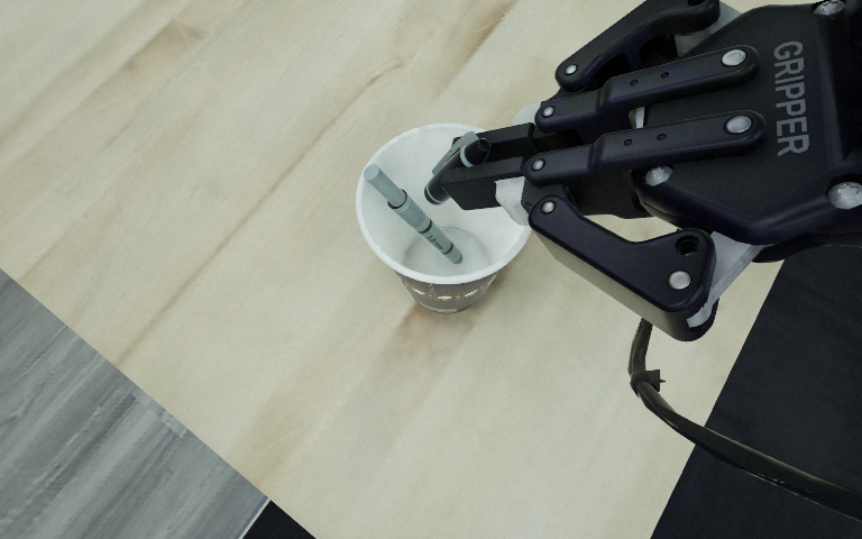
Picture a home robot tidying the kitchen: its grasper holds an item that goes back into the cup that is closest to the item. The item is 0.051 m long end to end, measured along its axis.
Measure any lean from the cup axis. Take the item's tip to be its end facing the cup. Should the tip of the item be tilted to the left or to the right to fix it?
The tip should be tilted to the right.

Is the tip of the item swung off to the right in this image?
No.

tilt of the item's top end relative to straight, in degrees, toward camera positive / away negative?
+7°

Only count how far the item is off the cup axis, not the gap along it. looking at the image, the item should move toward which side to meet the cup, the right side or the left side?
the right side

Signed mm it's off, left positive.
4 mm
